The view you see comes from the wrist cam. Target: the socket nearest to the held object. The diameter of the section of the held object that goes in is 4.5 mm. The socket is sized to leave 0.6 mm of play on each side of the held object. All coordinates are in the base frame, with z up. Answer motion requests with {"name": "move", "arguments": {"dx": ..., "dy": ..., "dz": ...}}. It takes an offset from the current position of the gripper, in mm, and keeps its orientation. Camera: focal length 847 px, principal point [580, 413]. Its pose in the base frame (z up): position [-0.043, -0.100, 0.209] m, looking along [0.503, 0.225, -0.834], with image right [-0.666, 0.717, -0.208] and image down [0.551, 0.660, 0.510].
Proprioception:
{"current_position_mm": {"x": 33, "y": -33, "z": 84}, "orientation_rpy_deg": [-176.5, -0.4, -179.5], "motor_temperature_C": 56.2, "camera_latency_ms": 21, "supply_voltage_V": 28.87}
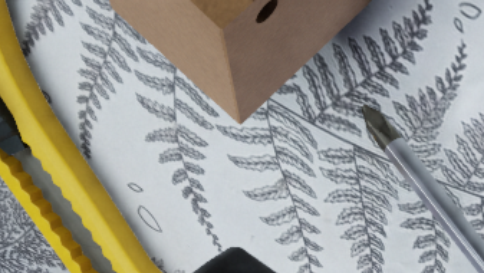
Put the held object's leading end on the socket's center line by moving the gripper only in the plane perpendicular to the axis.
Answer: {"name": "move", "arguments": {"dx": -1, "dy": 0, "dz": 0}}
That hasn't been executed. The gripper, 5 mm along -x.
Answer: {"name": "move", "arguments": {"dx": -5, "dy": 0, "dz": 0}}
